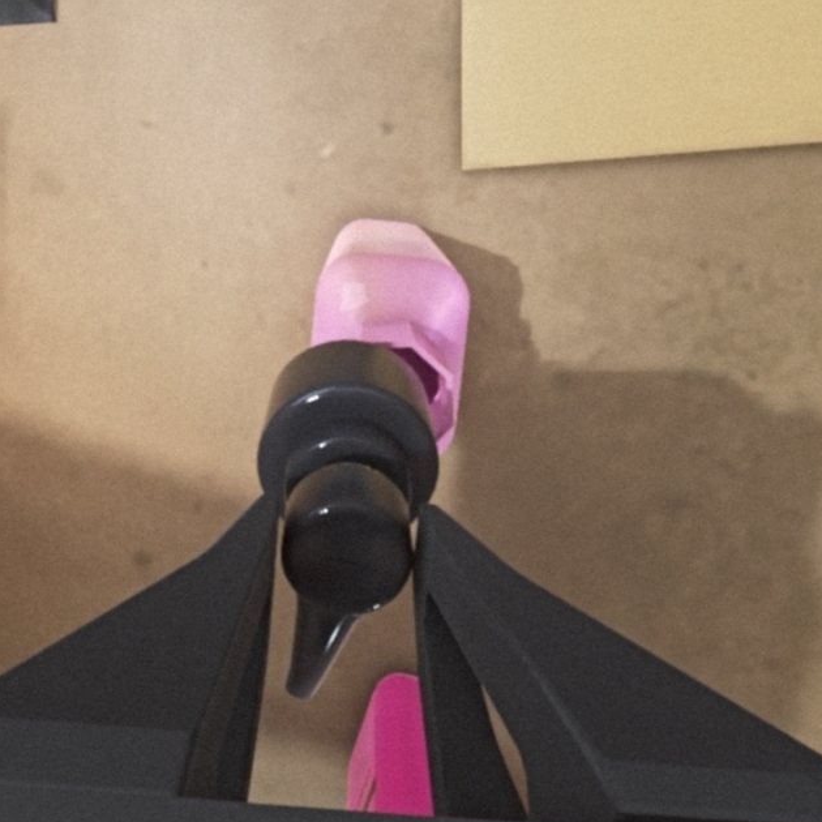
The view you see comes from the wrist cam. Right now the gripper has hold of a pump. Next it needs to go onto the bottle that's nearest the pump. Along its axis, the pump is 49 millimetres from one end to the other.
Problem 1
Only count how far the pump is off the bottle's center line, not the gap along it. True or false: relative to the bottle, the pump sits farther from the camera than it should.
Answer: True
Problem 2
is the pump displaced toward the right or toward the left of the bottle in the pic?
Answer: toward the left
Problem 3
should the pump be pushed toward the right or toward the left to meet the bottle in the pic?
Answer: toward the right
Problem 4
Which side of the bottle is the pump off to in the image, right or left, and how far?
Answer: Left, 9.4 mm
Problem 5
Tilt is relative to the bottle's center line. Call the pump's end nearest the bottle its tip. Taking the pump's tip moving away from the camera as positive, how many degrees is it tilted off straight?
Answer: -7.4°
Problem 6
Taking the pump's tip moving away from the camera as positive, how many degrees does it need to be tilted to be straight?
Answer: 7.4°
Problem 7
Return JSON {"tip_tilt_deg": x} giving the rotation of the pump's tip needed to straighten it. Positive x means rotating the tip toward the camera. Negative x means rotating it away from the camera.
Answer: {"tip_tilt_deg": -7.4}
